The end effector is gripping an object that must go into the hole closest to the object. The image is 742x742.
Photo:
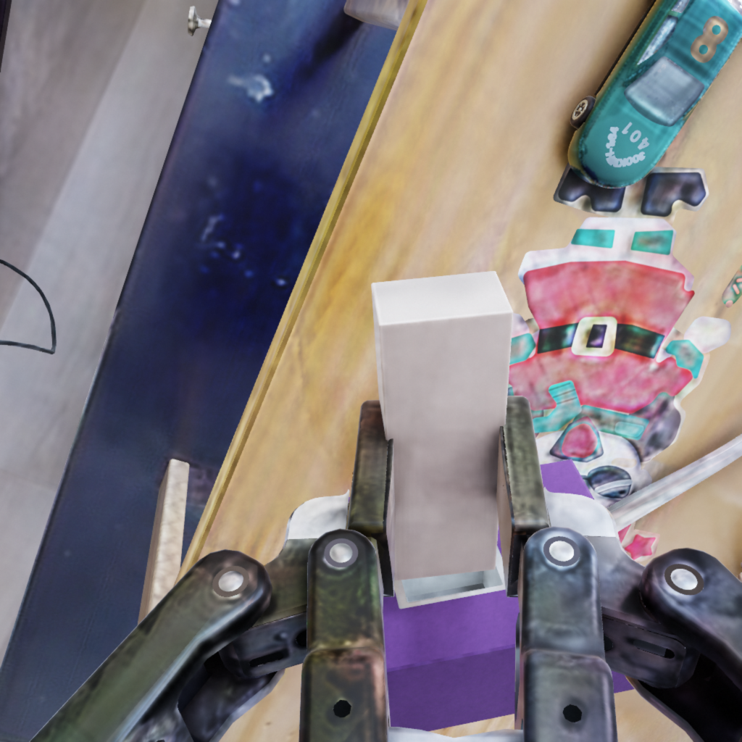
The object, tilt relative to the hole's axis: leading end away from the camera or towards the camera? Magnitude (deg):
away, 1°
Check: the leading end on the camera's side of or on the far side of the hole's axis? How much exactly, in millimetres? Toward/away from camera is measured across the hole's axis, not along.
camera's side, 6 mm
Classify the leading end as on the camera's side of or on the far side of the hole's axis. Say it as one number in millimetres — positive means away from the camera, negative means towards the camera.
-6
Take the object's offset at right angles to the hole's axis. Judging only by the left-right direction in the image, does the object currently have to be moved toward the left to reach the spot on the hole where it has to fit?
No
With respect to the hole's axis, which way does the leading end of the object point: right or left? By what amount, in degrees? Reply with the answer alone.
0°
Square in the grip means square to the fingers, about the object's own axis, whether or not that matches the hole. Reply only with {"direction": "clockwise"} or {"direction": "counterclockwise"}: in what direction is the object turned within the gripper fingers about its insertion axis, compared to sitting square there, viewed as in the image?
{"direction": "counterclockwise"}
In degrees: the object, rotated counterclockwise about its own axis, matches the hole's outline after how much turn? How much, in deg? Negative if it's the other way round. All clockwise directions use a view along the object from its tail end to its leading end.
5
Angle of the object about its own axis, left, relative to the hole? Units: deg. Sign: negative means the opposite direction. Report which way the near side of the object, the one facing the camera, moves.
5
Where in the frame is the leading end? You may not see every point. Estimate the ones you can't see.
(440, 551)
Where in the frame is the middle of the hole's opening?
(447, 569)
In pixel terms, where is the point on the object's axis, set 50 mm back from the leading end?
(440, 398)
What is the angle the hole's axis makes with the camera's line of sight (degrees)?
38°
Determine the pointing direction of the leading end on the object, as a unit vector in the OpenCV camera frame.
[0.06, 0.78, 0.62]
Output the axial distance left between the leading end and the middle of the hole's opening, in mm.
15 mm
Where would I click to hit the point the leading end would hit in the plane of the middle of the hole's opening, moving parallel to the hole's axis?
(440, 587)
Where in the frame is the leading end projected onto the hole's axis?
(448, 533)
